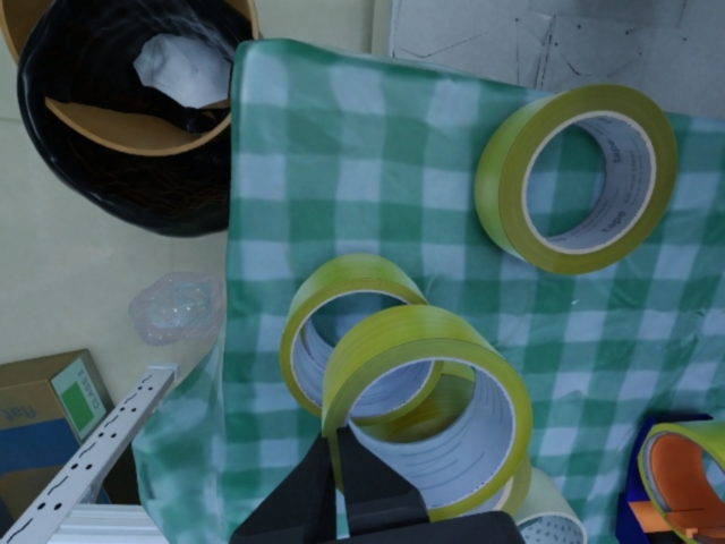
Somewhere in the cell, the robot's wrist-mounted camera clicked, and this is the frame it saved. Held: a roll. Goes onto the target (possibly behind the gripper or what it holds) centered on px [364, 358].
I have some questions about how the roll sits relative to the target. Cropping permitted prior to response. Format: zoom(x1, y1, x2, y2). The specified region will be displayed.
zoom(220, 110, 600, 490)
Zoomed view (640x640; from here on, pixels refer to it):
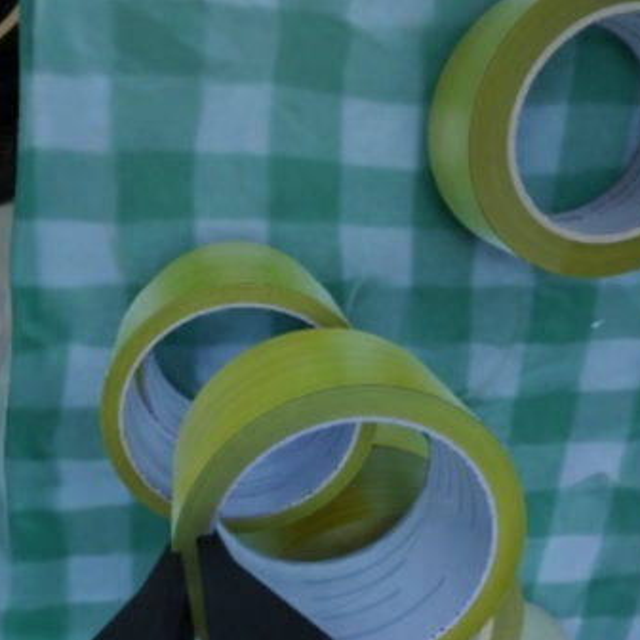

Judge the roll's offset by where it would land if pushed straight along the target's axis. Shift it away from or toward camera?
Toward

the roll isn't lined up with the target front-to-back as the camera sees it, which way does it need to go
forward, toward the camera

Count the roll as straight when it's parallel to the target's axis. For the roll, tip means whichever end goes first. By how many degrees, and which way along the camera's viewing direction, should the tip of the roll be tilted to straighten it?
3° toward the camera
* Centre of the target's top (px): (242, 418)
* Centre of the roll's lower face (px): (317, 463)
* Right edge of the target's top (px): (379, 381)
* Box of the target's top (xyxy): [99, 284, 380, 535]
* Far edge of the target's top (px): (274, 530)
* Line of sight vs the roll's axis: 34°
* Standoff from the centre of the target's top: 7.6 mm
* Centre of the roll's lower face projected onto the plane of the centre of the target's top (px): (313, 450)
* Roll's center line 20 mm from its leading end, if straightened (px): (332, 505)
